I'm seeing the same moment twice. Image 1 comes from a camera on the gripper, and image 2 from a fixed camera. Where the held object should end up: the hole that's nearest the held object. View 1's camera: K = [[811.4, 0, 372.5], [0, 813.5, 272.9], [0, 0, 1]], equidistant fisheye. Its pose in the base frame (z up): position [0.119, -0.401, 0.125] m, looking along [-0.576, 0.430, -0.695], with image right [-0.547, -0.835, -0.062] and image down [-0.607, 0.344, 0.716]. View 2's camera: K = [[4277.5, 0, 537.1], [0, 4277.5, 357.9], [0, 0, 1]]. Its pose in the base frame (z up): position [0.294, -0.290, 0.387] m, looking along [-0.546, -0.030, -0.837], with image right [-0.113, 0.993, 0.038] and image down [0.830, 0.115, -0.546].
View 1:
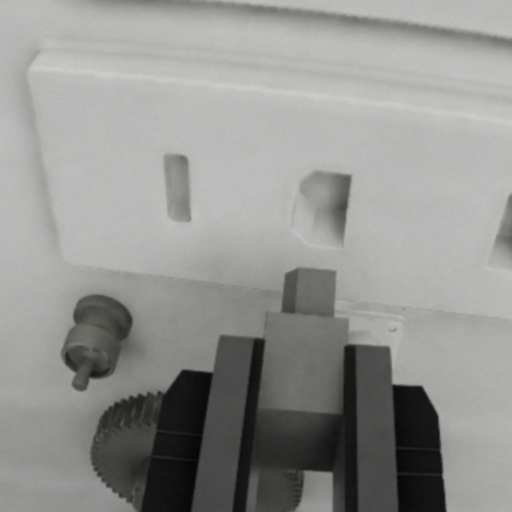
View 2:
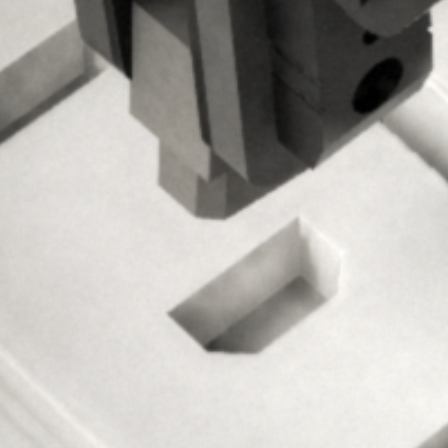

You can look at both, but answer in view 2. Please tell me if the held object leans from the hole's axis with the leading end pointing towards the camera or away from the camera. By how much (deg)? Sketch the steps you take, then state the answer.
Leading end at [245, 168]
10 mm back along its center line: [249, 99]
If it were straight, that would be at [243, 109]
The difference has a component of 10.5 px away from the camera
At about 8.15 px/mm, that's 10.5 / 8.15 = 1.3 mm
Its back end leans asin(1.3 / 10) = 7° that way, so its leading end points towards the camera
Final answer: Towards, 7°

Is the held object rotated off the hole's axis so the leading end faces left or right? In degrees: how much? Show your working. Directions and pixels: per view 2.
Leading end at [245, 168]
10 mm back along its center line: [249, 99]
If it were straight, that would be at [243, 109]
The difference has a component of 5.8 px right
At about 10.15 px/mm, that's 5.8 / 10.15 = 0.6 mm
Its back end leans asin(0.6 / 10) = 3° that way, so its leading end points left
Final answer: Left, 3°

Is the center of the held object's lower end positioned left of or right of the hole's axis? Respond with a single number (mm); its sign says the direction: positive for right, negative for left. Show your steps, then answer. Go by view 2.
Leading end at [245, 168], hole at [265, 292]
Gap along the axis ≈ 23.5 mm
Pushed straight in, it lands at [250, 299]
Its miss has a component of 15.3 px left
Scale that way ≈ 9.52 px/mm
Offset = 15.3 / 9.52 = 1.6 mm
Final answer: -1.6
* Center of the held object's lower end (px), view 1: [307, 298]
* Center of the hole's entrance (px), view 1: [320, 210]
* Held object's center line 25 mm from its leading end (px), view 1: [298, 437]
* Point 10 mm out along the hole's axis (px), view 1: [314, 248]
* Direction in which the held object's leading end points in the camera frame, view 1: [0.02, -0.80, 0.59]
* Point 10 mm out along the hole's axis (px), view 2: [263, 237]
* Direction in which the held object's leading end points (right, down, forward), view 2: [-0.09, 0.65, 0.76]
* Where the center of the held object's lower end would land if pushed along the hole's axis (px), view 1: [323, 204]

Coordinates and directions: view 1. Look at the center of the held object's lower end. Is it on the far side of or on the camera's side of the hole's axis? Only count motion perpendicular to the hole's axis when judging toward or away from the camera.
Camera's side
